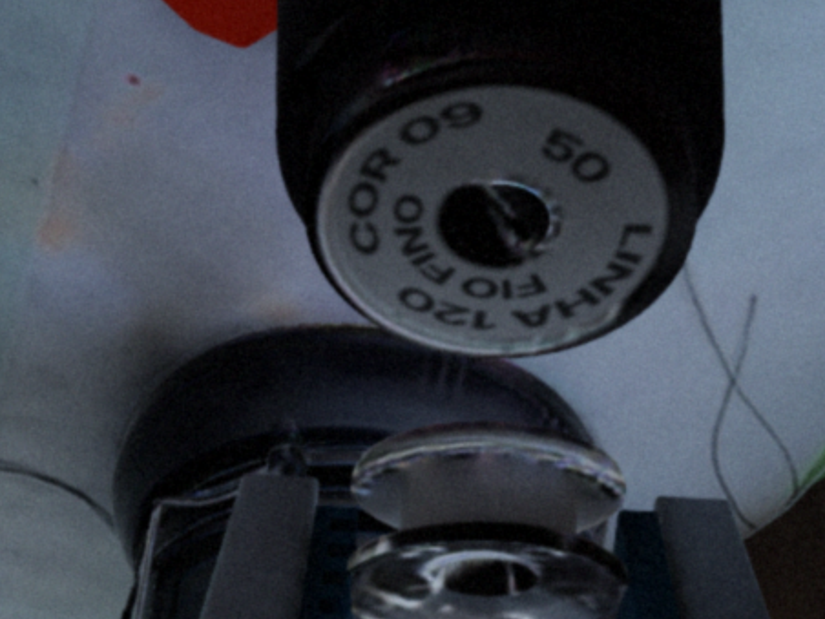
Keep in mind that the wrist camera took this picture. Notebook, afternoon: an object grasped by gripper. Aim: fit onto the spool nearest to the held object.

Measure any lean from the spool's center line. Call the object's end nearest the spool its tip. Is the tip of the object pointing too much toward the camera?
Yes
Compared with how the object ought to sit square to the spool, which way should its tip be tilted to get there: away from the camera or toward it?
Away from the camera
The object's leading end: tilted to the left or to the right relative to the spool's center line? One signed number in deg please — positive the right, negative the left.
1
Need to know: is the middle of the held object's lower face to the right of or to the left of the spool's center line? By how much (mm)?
0.8 mm left
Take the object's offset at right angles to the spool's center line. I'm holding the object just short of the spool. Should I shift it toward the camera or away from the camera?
I should shift it toward the camera.
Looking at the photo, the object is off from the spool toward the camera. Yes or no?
No
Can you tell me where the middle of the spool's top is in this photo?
[500, 222]
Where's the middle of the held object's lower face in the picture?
[488, 480]
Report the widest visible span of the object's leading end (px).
274
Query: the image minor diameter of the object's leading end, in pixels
115
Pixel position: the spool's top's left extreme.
[303, 221]
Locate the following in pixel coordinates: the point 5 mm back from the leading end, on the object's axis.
[487, 540]
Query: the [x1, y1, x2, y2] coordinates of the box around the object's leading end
[351, 419, 625, 534]
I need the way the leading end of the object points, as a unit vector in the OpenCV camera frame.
[0.02, -0.91, 0.41]
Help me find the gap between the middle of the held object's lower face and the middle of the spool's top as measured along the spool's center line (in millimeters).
20.8
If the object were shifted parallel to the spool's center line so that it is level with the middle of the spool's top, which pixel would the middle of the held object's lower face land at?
[490, 292]
